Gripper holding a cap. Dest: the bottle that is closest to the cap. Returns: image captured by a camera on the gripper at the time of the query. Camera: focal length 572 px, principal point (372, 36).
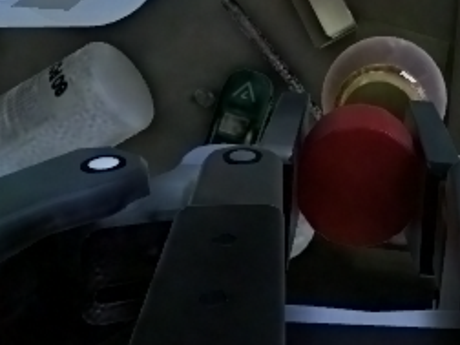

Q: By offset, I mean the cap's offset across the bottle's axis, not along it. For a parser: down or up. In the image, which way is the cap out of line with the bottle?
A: down
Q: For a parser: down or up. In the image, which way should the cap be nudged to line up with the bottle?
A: up
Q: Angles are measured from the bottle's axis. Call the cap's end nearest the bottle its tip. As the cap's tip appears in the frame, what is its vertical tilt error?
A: Tip tilted up
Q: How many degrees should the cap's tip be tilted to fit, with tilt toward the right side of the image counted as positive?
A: 4°
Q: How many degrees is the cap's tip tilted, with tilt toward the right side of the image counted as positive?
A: -4°
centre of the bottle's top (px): (378, 118)
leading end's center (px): (358, 157)
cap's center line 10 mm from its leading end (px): (359, 178)
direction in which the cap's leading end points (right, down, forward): [-0.03, -0.20, 0.98]
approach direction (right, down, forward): [0.04, 0.05, 1.00]
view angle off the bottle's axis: 6°
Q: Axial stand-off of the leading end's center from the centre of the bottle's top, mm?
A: Hard to tell from nearly end-on: about 8 to 23 mm. A look from the side would settle it.
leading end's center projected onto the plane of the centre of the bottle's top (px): (363, 145)
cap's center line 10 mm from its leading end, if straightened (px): (355, 165)
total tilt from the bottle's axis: 15°
